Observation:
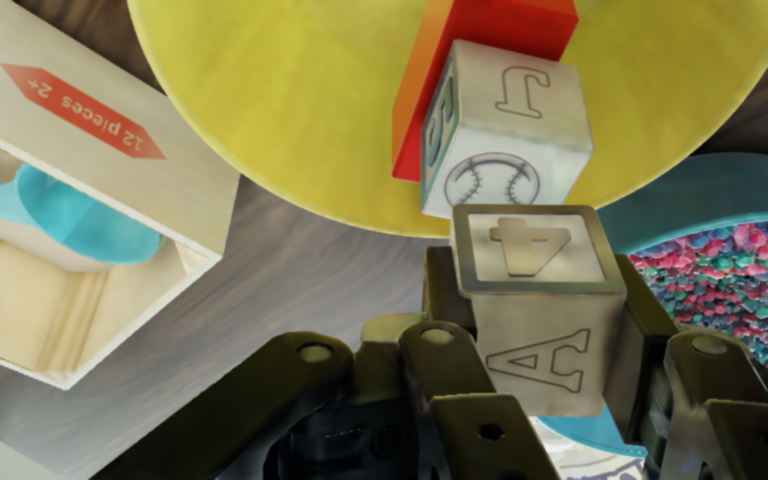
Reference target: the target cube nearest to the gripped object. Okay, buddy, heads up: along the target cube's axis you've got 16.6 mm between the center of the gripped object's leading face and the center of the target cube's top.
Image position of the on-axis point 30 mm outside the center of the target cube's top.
(514, 291)
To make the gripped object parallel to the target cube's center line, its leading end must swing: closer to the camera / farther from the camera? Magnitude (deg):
Closer, 16 degrees
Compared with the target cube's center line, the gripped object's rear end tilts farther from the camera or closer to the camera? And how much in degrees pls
Closer, 16 degrees
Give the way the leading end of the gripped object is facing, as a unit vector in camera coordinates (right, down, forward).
[0.01, -0.53, 0.85]
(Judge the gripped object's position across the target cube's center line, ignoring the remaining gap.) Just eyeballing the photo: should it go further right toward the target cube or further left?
It should go further left.
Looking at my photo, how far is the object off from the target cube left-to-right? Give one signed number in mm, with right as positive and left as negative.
+1.0 mm
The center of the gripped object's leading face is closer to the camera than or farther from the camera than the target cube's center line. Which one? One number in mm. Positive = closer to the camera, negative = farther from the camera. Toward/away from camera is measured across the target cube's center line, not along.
-7.8
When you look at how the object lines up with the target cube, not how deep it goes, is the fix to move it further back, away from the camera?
No
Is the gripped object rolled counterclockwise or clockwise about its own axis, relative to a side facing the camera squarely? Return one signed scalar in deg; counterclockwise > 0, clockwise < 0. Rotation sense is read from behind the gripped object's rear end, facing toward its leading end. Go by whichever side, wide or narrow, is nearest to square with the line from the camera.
-16
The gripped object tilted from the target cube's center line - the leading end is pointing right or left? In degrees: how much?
Left, 4 degrees
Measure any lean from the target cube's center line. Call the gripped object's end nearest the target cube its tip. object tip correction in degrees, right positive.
4
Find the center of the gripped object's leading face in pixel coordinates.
(516, 264)
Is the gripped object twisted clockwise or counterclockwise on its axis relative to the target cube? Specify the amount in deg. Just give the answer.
Counterclockwise, 14 degrees
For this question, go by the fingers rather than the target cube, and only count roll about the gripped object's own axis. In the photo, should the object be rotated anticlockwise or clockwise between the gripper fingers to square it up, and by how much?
It should be rotated 3° clockwise between the fingers.
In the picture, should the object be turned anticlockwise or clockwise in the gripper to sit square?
clockwise
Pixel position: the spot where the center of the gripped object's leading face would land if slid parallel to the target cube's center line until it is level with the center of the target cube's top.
(510, 208)
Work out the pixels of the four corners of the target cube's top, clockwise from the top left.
(458, 120), (596, 150), (543, 240), (419, 216)
